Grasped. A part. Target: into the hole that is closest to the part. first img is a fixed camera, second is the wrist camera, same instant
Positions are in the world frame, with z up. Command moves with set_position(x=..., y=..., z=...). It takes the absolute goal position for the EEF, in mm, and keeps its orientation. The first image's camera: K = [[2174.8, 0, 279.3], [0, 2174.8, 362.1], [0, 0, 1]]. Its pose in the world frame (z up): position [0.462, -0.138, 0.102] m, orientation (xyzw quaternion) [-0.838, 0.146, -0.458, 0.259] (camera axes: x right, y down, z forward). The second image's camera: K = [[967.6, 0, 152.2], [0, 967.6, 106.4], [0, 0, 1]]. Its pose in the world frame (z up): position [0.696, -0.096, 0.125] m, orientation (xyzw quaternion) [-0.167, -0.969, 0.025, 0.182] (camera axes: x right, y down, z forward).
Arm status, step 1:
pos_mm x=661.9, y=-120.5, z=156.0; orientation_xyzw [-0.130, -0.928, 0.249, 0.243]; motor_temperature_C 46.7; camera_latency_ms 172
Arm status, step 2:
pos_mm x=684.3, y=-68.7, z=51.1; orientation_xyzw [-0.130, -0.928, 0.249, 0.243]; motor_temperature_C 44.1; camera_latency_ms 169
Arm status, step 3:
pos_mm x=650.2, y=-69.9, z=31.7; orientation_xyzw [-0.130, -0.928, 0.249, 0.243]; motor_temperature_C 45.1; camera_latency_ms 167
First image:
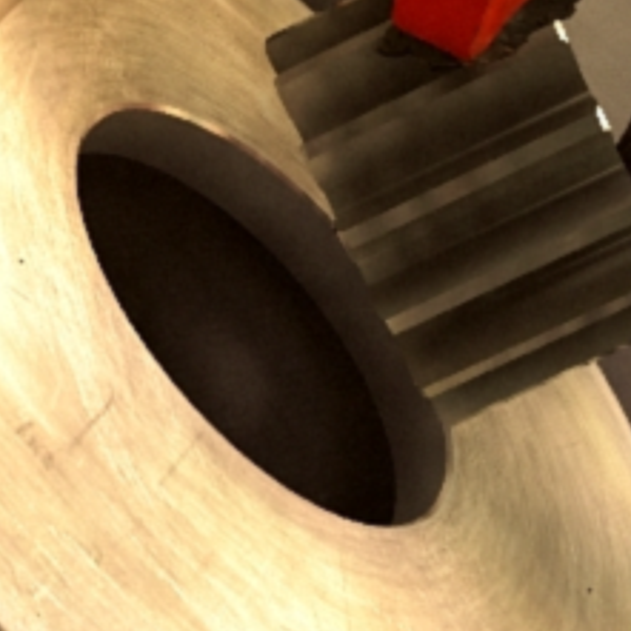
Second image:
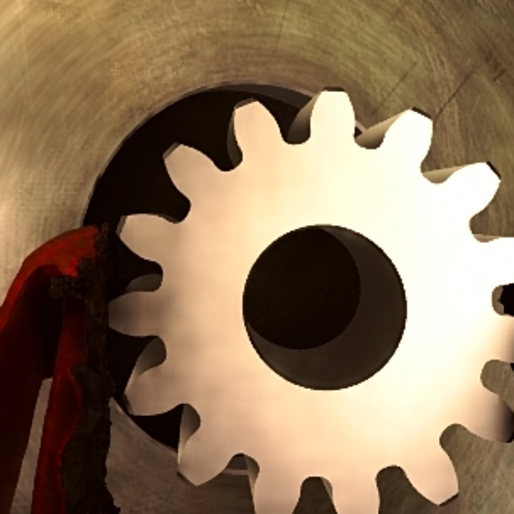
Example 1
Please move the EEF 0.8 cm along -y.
set_position(x=650.2, y=-77.9, z=31.7)
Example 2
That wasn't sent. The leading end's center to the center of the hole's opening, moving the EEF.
set_position(x=649.0, y=-70.6, z=20.1)
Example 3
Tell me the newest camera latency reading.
167 ms
